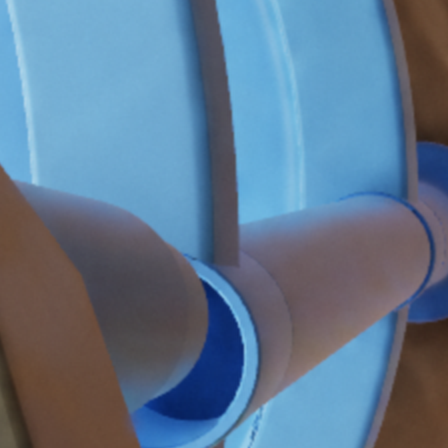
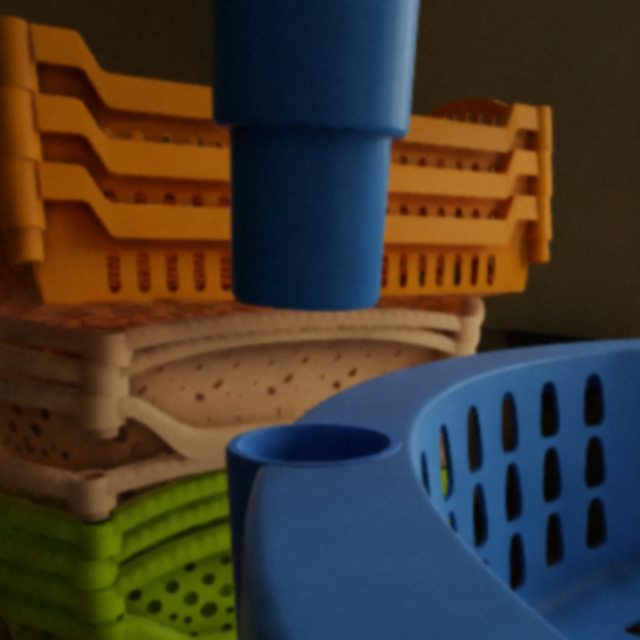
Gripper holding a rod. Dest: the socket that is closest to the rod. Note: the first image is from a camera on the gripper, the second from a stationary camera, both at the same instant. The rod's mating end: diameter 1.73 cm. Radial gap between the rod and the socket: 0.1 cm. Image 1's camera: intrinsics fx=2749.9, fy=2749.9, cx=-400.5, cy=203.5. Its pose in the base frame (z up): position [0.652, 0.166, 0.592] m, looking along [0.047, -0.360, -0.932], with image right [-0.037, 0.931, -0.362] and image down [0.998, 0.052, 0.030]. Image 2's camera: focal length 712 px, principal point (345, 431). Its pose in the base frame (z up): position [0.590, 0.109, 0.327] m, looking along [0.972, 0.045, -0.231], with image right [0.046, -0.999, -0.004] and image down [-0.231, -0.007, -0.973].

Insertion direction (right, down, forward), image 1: [0.36, -0.03, 0.93]
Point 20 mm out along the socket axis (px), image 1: (113, 371)
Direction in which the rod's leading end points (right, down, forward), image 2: [-0.05, 0.95, 0.31]
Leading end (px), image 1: (122, 316)
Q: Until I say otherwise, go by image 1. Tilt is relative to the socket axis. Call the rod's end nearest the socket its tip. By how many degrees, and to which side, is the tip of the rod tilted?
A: 3° to the right
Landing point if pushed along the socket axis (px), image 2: (308, 452)
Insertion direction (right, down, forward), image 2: [0.00, 0.97, 0.23]
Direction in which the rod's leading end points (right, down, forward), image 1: [0.41, 0.06, 0.91]
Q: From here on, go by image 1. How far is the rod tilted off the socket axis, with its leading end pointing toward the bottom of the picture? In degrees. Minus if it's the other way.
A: 5
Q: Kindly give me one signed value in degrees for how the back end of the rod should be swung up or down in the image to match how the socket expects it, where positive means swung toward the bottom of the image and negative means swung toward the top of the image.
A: +5°
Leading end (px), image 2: (305, 299)
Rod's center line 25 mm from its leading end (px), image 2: (313, 61)
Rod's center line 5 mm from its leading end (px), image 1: (110, 315)
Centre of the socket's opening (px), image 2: (314, 441)
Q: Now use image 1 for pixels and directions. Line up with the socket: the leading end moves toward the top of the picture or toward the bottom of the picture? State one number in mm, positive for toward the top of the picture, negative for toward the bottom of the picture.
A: -5
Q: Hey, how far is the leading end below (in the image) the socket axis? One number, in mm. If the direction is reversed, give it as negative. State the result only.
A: -5
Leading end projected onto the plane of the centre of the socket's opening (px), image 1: (155, 304)
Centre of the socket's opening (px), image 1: (149, 355)
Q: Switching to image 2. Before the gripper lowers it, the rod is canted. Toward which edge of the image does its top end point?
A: Right
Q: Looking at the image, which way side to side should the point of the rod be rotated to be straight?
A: Right
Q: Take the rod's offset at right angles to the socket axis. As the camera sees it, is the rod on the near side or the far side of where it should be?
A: the near side
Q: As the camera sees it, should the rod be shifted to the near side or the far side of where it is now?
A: the far side
